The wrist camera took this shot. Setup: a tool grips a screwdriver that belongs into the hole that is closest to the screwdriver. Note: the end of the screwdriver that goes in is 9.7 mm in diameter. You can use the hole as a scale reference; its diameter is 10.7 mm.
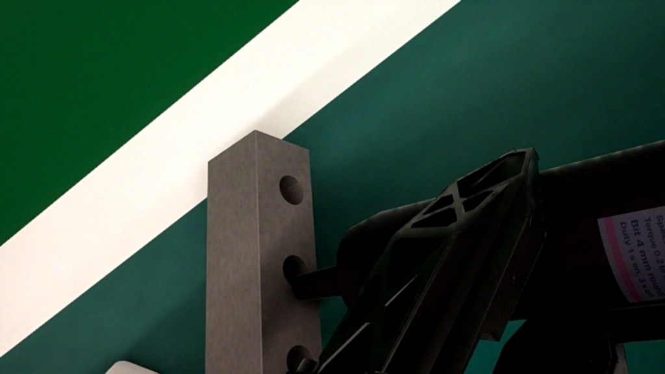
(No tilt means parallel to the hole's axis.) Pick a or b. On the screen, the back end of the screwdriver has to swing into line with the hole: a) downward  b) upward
b
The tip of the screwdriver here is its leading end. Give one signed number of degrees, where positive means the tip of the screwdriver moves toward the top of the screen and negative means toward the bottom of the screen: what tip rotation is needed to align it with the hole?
-8
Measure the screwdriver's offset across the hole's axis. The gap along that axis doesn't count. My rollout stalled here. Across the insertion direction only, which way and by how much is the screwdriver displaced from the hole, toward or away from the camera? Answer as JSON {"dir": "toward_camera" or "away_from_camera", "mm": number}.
{"dir": "toward_camera", "mm": 1.9}
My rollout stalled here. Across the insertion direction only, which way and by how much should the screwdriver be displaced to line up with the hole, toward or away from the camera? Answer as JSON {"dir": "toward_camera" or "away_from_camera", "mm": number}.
{"dir": "away_from_camera", "mm": 1.9}
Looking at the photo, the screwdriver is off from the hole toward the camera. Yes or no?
Yes
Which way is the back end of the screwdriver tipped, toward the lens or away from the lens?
Away from the lens
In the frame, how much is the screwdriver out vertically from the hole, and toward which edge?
5.4 mm, toward the bottom edge
